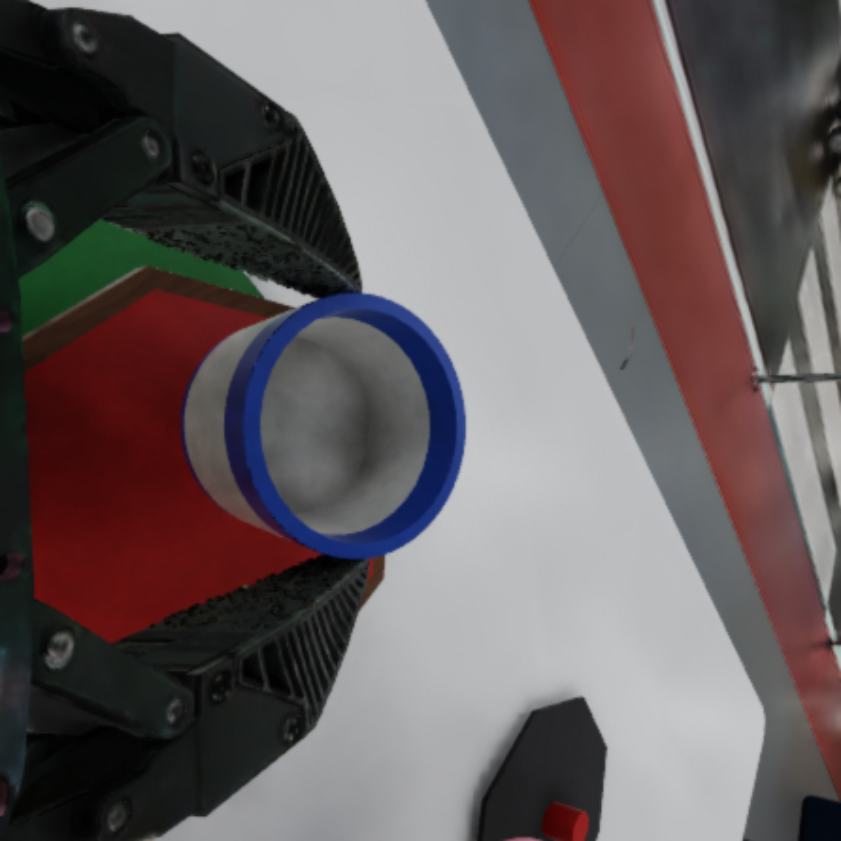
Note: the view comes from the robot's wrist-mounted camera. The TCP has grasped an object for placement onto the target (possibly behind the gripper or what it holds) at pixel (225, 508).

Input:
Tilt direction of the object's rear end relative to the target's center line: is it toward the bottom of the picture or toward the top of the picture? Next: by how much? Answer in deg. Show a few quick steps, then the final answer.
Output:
Leading end at [287, 425]
30 mm back along its center line: [352, 426]
If it were straight, that would be at [359, 426]
The difference has a component of 0.8 px toward the bottom of the picture
At about 3.71 px/mm, that's 0.8 / 3.71 = 0.2 mm
Its rear end leans asin(0.2 / 30) = 0° that way
Answer: 0°
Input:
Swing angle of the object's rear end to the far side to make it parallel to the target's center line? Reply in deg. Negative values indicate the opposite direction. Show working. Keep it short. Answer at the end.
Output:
If it were straight, the object would be seen about 36° from end-on
It's seen about 32° from end-on
Its rear end leans 36 - 32 = 4° to the near side, so its leading end points to the far side
Answer: +4
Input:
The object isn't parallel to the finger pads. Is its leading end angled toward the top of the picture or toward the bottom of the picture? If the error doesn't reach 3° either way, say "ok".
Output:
ok
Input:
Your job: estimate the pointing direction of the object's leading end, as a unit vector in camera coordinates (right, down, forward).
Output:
[-0.83, -0.02, 0.55]
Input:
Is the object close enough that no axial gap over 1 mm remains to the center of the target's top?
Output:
no
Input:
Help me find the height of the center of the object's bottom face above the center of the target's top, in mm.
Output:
28.4 mm
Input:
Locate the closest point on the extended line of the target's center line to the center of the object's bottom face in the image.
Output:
[284, 514]
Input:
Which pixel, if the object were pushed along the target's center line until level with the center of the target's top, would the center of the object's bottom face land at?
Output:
[227, 425]
